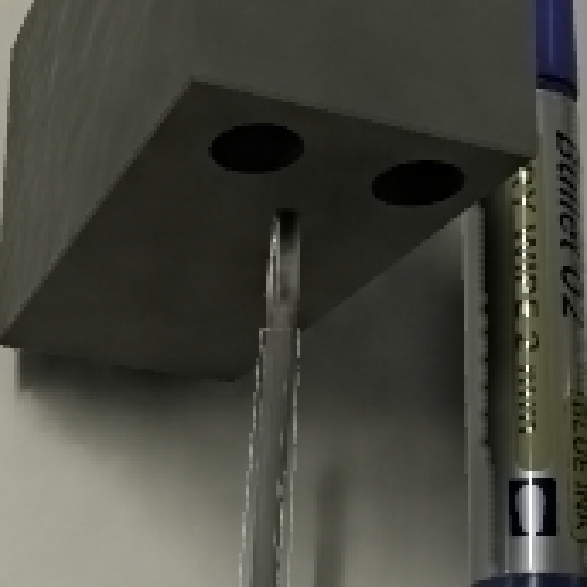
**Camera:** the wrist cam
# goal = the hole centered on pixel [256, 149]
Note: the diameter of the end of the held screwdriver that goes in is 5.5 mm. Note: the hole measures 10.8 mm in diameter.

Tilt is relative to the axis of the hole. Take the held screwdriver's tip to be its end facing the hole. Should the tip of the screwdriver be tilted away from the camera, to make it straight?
Yes

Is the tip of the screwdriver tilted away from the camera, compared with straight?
No

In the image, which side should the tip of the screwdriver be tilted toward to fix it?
Left

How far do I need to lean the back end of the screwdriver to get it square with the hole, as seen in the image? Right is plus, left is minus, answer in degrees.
3°

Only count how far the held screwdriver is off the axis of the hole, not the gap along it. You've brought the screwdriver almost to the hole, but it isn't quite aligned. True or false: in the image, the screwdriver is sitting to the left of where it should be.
False

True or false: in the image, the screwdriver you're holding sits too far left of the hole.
False

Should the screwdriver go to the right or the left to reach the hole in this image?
The left

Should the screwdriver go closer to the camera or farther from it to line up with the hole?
Closer

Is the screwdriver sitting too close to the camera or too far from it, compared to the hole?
Too far

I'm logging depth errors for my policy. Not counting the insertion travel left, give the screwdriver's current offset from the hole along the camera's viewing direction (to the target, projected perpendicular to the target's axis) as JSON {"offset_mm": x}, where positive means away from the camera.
{"offset_mm": 6.7}
